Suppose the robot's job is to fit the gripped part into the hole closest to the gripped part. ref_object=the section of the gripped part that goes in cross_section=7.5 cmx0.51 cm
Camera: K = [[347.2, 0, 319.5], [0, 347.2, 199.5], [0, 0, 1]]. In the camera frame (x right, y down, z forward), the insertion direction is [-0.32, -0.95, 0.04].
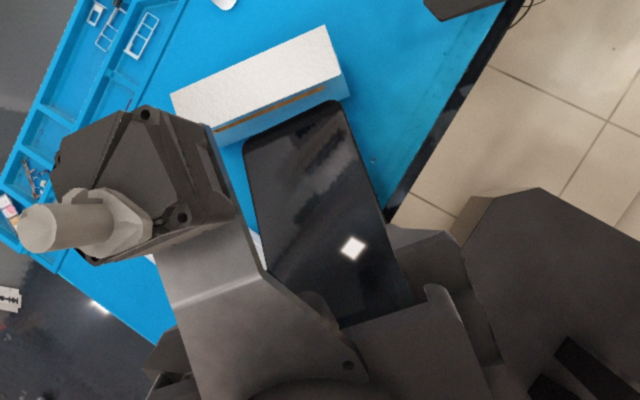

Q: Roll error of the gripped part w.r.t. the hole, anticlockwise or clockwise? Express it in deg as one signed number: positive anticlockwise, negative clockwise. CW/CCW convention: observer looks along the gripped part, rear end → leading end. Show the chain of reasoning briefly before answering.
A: Across its leading end, its midline runs from [249, 139] to [330, 100]
Matched to the hole, that would run from [248, 138] to [331, 101]
So it's rolled about 2° anticlockwise
So: 2

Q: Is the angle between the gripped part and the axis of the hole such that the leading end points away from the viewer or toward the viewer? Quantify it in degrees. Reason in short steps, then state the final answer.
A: If it were straight, the gripped part would be seen about 74° from end-on
It's seen about 53° from end-on
Its rear end leans 74 - 53 = 21° toward the viewer, so its leading end points away from the viewer
So: 21° away

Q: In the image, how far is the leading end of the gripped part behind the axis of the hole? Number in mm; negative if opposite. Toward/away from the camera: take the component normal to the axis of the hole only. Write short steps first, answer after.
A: Leading end at [288, 120], hole at [265, 111]
Gap along the axis ≈ 8.7 mm
Pushed straight in, it lands at [284, 108]
Its miss has a component of 3.2 px away from the viewer
Scale that way ≈ 0.48 px/mm
Offset = 3.2 / 0.48 = 6.7 mm
So: 6.7

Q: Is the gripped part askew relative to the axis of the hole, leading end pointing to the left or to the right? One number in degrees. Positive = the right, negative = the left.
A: 3

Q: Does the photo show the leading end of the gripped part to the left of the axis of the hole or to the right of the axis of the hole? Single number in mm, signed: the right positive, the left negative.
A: 12.6

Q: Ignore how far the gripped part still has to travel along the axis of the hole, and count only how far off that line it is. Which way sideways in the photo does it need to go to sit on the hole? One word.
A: left
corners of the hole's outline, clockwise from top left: [213, 130], [318, 87], [320, 90], [218, 132]
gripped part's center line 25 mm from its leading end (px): [297, 151]
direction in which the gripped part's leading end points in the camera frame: [-0.26, -0.88, 0.39]
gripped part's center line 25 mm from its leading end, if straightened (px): [300, 155]
